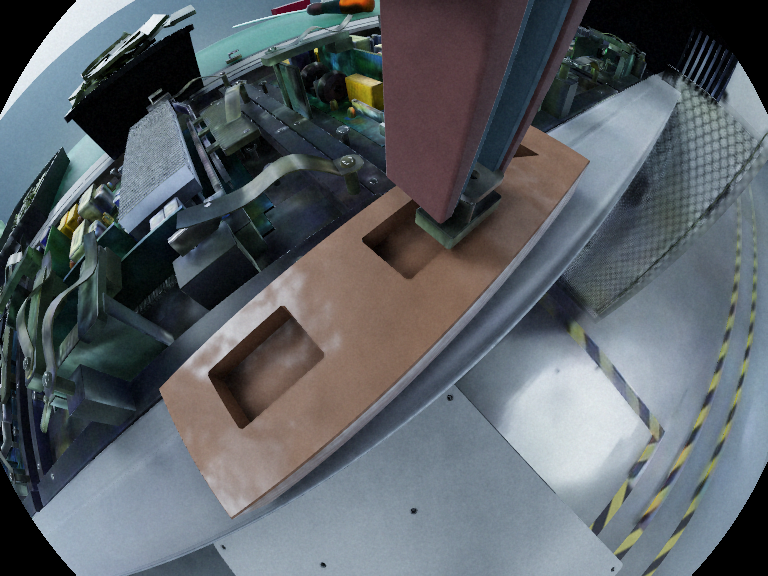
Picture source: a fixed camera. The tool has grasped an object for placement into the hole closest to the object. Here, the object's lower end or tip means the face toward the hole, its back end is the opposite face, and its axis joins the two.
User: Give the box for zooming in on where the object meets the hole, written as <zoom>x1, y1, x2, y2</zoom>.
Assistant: <zoom>350, 80, 620, 350</zoom>
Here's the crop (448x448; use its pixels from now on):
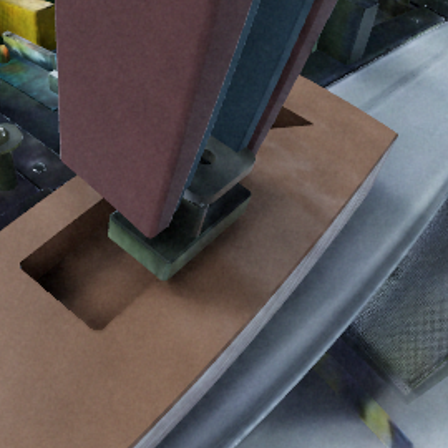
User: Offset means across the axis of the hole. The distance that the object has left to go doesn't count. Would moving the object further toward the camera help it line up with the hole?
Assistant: Yes
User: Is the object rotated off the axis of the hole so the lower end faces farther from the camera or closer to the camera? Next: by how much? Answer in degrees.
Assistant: farther, 1°
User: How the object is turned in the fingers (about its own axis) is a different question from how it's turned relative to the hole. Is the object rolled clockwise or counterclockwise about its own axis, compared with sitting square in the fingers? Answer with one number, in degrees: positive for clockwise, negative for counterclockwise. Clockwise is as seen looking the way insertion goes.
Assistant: -1
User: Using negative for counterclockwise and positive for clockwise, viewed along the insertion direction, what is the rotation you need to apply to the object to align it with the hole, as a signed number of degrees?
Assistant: -2°
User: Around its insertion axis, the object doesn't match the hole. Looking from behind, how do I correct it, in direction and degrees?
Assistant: Counter-clockwise by 2°
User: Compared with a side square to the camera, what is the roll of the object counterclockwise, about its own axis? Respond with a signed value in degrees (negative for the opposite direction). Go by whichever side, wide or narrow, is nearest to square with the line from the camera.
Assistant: -29
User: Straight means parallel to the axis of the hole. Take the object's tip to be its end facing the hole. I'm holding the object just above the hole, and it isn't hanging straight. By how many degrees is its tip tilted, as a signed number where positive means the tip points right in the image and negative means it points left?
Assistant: -3°
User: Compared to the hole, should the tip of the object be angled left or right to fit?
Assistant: Right.
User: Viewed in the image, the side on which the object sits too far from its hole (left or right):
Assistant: Right
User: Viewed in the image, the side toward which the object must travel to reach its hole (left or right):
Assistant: Left
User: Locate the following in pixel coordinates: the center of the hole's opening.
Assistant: [117, 245]
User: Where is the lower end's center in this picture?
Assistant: [180, 221]
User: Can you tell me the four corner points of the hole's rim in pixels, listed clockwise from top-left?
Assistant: [16, 265], [131, 176], [211, 229], [97, 333]
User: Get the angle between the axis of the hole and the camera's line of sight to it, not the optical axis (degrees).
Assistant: 39°
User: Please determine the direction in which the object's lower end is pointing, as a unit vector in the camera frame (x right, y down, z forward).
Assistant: [0.04, 0.43, 0.90]
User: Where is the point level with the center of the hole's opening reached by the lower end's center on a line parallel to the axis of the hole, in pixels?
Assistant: [178, 230]
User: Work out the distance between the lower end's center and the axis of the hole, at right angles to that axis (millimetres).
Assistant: 11 mm
